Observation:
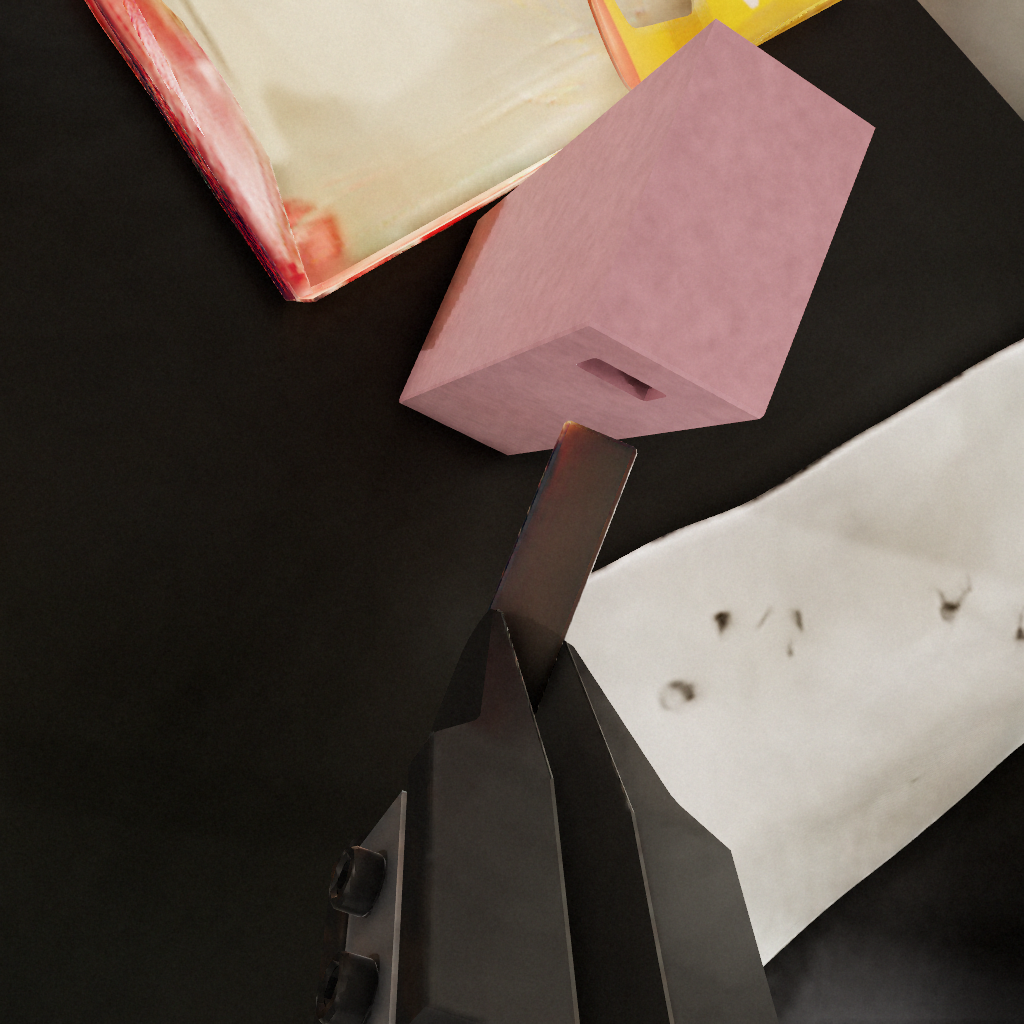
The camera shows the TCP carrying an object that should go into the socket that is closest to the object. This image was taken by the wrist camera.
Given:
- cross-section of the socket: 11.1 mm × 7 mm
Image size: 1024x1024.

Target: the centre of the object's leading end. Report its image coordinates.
x=599, y=438

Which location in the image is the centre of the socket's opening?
x=621, y=380

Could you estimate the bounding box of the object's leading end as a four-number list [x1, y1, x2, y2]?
[560, 416, 640, 460]

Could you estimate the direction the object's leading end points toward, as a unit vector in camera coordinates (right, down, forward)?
[0.37, -0.90, 0.25]

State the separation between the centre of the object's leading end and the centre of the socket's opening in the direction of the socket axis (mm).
7.5 mm

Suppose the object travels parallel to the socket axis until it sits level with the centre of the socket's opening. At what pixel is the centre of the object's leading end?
x=620, y=387

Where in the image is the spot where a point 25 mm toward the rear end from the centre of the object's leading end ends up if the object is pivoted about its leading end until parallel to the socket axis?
x=527, y=616

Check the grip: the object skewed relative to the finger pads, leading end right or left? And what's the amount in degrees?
Right, 1 deg

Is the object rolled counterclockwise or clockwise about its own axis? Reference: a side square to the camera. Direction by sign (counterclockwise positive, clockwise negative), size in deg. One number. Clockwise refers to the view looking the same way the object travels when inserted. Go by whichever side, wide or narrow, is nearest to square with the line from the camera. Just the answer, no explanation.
-3

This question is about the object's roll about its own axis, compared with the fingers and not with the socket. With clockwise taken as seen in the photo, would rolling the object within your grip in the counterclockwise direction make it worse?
Yes

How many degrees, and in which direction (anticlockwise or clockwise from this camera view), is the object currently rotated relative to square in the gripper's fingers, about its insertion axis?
19°, anticlockwise

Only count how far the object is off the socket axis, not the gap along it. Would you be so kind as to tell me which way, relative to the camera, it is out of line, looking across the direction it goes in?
Away from the camera

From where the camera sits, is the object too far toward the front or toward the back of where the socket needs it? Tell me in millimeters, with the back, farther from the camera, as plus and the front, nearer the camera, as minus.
+3.2 mm

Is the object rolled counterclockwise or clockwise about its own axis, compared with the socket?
Counterclockwise

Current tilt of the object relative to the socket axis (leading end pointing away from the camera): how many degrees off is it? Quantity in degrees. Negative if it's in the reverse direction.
7

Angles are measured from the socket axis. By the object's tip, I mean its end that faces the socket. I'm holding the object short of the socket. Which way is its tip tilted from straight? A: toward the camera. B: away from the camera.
B
